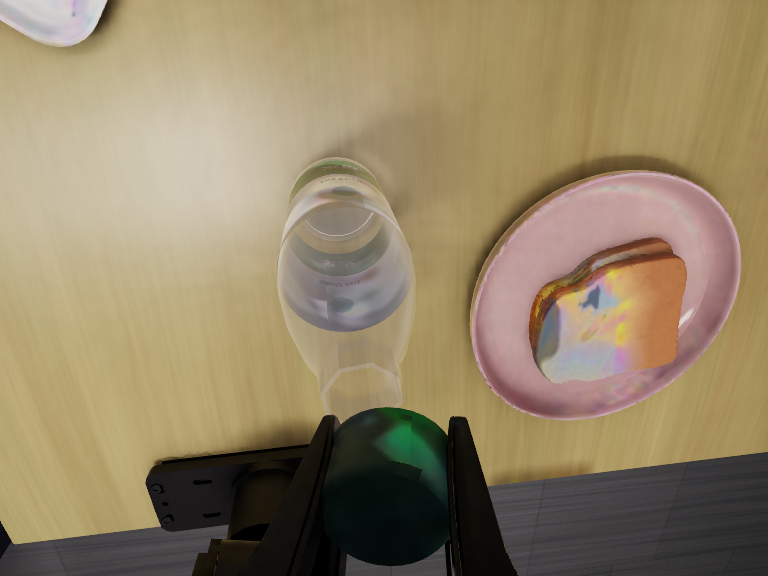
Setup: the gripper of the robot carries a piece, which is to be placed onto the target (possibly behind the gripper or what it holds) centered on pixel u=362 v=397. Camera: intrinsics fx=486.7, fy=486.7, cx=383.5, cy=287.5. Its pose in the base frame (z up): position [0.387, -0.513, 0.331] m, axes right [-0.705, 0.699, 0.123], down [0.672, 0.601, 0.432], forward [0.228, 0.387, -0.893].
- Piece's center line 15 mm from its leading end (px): [386, 508]
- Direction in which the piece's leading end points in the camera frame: [0.07, -0.39, 0.92]

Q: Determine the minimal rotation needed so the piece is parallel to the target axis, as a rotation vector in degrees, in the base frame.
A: [-10, -6, 0]
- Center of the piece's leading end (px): [390, 459]

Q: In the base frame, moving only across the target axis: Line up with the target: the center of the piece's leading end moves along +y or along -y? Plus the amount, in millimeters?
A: -y, 3.4 mm
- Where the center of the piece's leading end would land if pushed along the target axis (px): [379, 395]

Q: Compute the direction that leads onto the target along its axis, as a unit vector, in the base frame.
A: [0.00, 0.00, -1.00]

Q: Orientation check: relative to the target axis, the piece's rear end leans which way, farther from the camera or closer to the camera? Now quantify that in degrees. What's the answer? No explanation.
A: Closer, 4 degrees
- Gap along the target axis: 25.5 mm
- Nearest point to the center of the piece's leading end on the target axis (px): [370, 462]

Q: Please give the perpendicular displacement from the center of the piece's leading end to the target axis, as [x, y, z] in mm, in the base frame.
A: [3.9, -3.4, 0.0]

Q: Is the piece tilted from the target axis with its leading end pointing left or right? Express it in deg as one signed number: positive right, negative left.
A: 11
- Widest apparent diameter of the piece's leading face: 129 px
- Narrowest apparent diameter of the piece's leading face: 99 px
